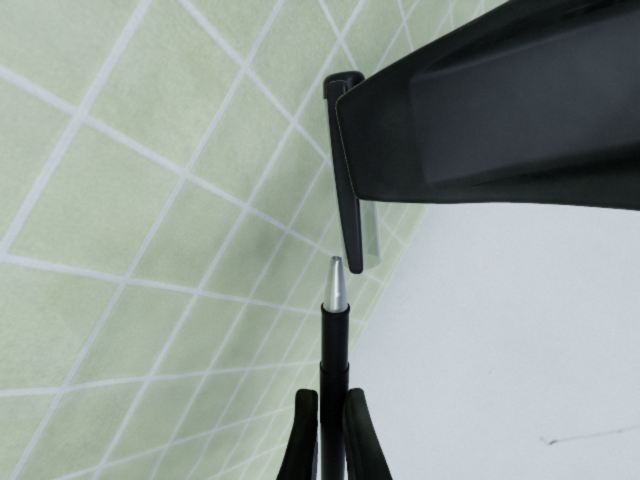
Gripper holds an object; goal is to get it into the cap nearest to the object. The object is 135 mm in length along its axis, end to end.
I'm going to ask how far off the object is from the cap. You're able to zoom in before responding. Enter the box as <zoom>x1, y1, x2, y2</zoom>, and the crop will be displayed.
<zoom>240, 230, 390, 380</zoom>
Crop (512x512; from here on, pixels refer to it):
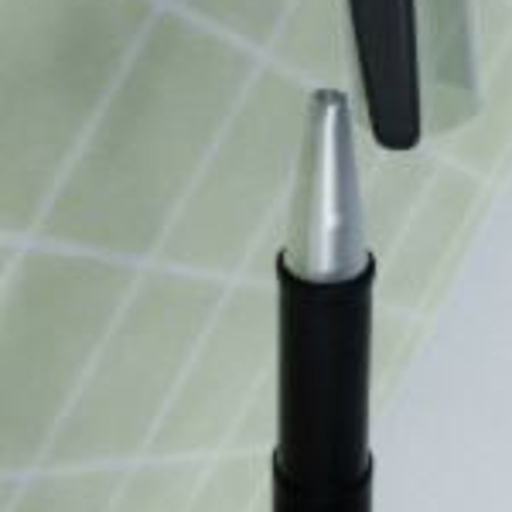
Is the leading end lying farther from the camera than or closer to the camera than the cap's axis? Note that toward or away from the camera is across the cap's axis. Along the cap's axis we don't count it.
farther
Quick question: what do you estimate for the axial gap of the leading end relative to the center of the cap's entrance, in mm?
0.5
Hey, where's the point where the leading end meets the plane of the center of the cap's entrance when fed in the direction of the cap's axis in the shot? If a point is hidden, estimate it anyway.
(327, 89)
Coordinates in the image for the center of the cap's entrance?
(416, 107)
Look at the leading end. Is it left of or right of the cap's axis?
left
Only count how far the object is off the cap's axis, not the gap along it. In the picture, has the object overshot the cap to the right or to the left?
It has overshot to the left.
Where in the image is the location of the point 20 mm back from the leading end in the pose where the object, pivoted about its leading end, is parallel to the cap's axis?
(356, 306)
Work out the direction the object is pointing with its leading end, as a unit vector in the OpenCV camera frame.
[0.00, -0.93, -0.38]
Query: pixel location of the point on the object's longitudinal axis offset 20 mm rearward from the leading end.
(324, 306)
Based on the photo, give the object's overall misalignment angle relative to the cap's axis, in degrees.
8
